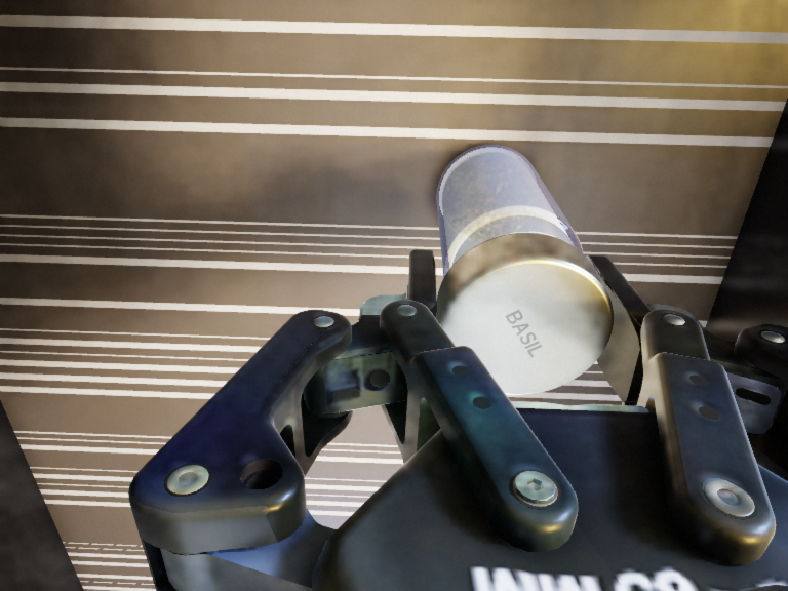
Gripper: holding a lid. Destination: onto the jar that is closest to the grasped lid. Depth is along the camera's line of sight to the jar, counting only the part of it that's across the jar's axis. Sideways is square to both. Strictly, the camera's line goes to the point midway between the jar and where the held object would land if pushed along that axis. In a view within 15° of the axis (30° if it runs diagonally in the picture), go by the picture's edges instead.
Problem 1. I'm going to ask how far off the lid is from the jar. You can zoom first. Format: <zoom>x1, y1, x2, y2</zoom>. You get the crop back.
<zoom>420, 90, 700, 370</zoom>
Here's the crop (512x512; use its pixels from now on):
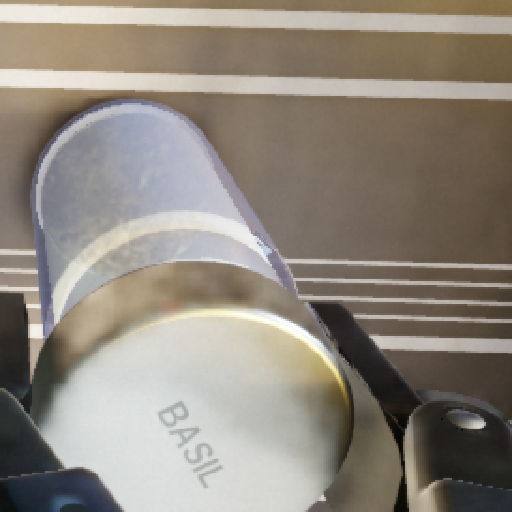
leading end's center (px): (177, 389)
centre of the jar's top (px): (172, 336)
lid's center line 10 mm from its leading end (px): (188, 429)
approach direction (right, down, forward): [0.03, -0.50, 0.87]
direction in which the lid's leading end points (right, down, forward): [0.02, -0.55, 0.83]
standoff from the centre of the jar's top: 21.3 mm
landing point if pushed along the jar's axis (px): (157, 326)
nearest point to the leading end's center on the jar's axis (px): (194, 401)
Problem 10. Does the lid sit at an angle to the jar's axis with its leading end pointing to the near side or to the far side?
near side
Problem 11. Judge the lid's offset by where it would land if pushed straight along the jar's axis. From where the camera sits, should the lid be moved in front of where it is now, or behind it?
behind
